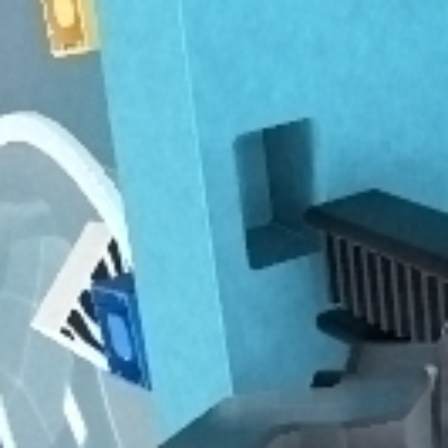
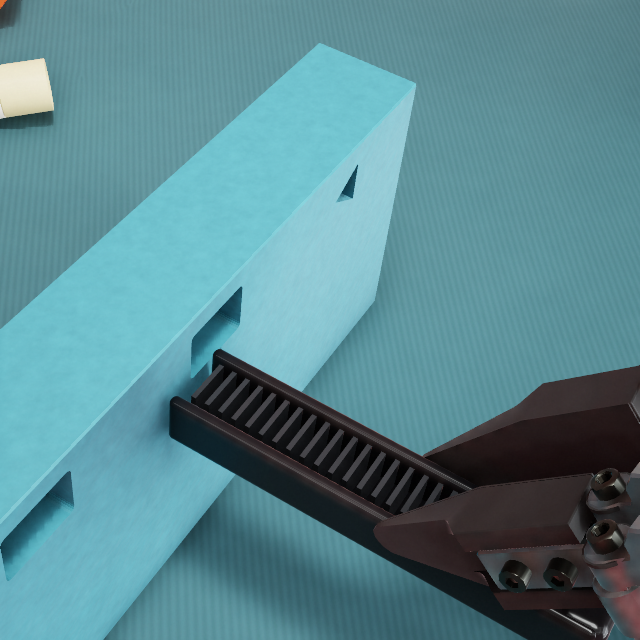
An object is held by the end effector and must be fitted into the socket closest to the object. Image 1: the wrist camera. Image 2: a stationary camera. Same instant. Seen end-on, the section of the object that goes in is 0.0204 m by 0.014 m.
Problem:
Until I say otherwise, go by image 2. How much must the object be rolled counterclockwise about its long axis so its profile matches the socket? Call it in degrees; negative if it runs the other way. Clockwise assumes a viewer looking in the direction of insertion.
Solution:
0
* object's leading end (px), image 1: (344, 258)
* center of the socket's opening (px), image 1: (283, 193)
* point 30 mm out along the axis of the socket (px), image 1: (398, 237)
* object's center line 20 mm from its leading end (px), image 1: (421, 290)
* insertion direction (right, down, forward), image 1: [-0.56, -0.26, 0.79]
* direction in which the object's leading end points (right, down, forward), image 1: [-0.57, -0.26, 0.78]
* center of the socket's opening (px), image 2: (216, 332)
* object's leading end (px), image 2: (192, 391)
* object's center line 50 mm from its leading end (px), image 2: (378, 493)
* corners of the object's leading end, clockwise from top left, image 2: (218, 344), (215, 382), (166, 437), (167, 400)
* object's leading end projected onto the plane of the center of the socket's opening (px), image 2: (186, 387)
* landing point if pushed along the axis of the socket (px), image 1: (338, 255)
